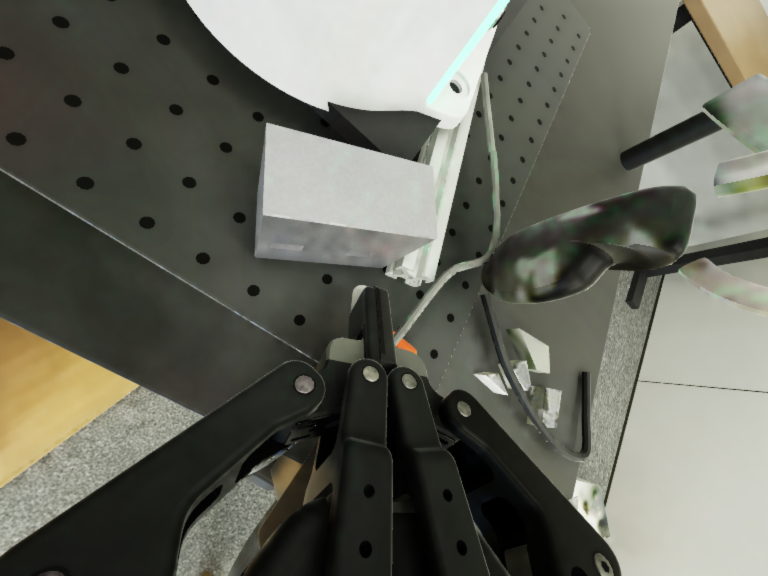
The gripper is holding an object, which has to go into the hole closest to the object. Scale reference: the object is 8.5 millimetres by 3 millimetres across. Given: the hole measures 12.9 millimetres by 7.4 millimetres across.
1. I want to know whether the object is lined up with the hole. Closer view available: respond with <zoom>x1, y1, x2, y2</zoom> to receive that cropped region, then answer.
<zoom>320, 230, 420, 330</zoom>
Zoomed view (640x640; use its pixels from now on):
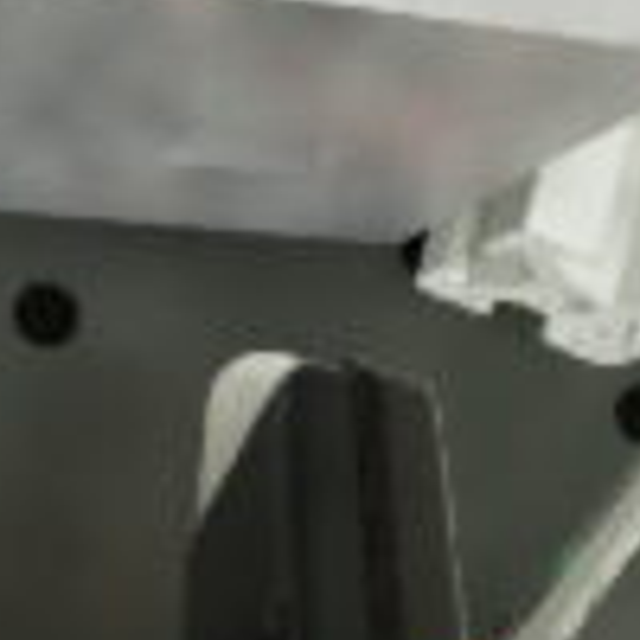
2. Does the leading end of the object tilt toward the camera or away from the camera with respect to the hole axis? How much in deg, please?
Away, 9°
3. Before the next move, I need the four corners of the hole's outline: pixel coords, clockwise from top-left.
(157,161), (189,133), (356,151), (317,177)
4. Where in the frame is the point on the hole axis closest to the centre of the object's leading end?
(259,362)
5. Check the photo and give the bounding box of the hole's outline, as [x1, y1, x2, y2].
[157, 133, 356, 177]
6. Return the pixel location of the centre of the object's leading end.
(274,360)
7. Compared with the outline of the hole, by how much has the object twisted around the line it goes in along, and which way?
Anticlockwise, 23°.
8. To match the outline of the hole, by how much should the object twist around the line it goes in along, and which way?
Clockwise, 23°.
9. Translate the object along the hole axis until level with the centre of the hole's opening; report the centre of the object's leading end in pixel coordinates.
(270,153)
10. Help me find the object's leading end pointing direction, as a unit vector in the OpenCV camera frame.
[0.07, -0.94, 0.33]
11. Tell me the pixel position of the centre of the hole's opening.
(256,156)
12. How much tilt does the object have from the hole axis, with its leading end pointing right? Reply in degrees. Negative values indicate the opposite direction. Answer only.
6
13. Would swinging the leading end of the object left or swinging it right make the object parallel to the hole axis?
Left
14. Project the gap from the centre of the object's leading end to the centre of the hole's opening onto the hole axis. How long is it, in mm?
15.6 mm
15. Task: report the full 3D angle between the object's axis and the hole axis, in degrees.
11°
